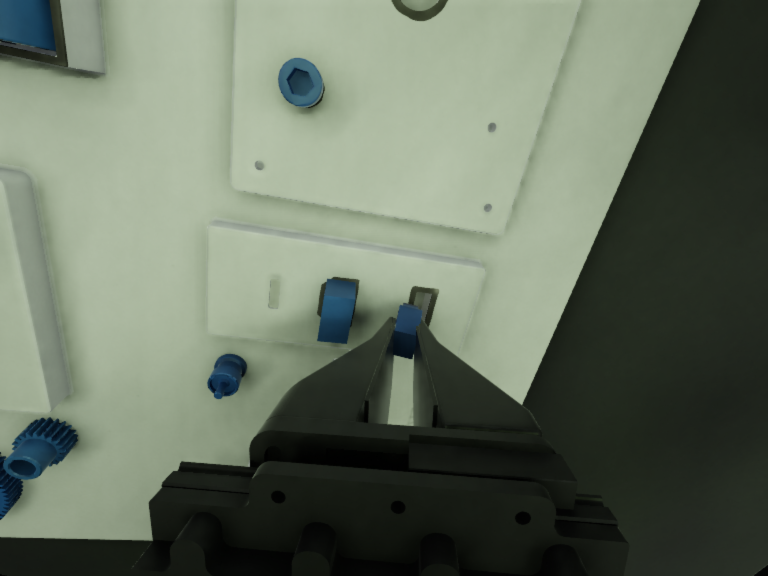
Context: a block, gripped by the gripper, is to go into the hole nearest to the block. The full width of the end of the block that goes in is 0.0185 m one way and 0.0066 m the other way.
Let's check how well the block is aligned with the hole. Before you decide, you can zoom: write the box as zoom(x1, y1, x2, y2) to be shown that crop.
zoom(340, 260, 470, 390)
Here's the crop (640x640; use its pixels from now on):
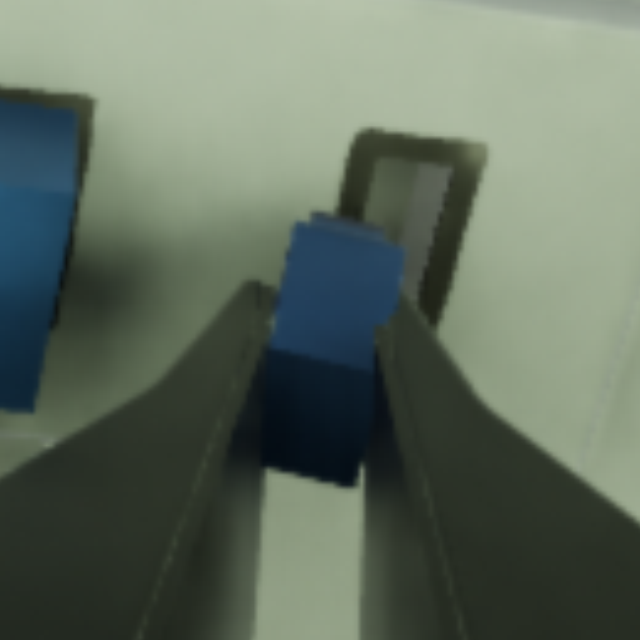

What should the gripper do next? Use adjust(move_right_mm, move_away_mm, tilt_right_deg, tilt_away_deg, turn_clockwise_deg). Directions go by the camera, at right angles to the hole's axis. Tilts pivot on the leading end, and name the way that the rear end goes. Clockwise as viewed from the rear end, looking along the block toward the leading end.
adjust(7.5, -0.5, 6, 15, -1)

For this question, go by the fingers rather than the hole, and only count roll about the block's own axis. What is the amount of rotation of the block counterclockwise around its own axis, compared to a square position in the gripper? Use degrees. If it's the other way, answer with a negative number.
-10.5
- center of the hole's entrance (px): (392, 255)
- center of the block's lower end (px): (325, 314)
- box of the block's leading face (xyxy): [267, 209, 385, 416]
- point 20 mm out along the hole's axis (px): (436, 371)
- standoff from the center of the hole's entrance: 5 mm
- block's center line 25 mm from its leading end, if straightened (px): (373, 477)
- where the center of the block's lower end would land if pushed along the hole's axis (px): (316, 284)
